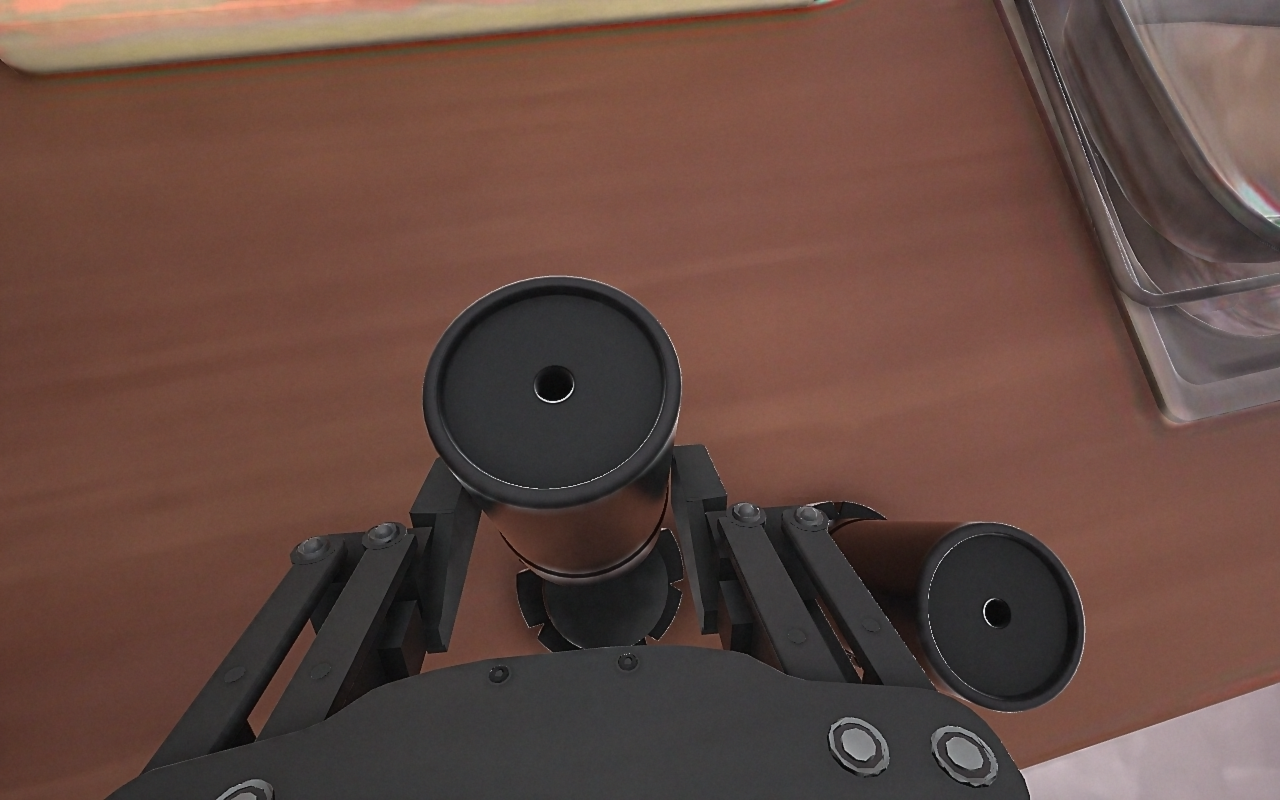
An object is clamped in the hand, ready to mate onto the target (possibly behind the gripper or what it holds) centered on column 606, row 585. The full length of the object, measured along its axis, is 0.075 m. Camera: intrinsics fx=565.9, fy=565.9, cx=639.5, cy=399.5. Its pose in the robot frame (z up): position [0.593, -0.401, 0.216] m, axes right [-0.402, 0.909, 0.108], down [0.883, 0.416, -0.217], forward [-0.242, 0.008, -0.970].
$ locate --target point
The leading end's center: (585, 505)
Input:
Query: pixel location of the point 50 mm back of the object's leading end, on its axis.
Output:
(567, 438)
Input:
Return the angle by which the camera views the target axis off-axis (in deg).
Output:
6°
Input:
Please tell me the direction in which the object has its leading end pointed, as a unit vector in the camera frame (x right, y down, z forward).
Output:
[-0.02, 0.43, 0.90]
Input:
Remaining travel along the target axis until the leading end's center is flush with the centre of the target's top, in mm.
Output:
Can't tell exactly when looking along the axis: roughly 3 to 21 mm. A look from the side would settle it.
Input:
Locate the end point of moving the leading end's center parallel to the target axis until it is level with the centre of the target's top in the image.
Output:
(584, 506)
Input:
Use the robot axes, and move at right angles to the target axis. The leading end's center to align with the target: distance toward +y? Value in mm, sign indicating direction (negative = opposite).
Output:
15.0
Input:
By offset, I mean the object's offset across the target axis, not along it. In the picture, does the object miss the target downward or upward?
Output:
It misses upward in the picture.
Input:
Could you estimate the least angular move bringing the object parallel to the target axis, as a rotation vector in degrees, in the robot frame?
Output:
[-10, 10, 0]
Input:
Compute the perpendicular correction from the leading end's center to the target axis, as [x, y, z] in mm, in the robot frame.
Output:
[17.3, 15.0, 0.0]
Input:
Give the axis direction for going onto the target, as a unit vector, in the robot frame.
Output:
[0.00, 0.00, -1.00]
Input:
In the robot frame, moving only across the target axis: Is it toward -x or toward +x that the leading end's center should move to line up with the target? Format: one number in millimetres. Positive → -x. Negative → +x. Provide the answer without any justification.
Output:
-17.3
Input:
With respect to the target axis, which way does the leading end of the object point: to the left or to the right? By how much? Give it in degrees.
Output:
Right, 5°
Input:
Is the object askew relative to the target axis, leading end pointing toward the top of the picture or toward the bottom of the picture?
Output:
Down
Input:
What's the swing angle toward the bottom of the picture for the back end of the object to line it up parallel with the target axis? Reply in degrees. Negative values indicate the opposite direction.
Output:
13
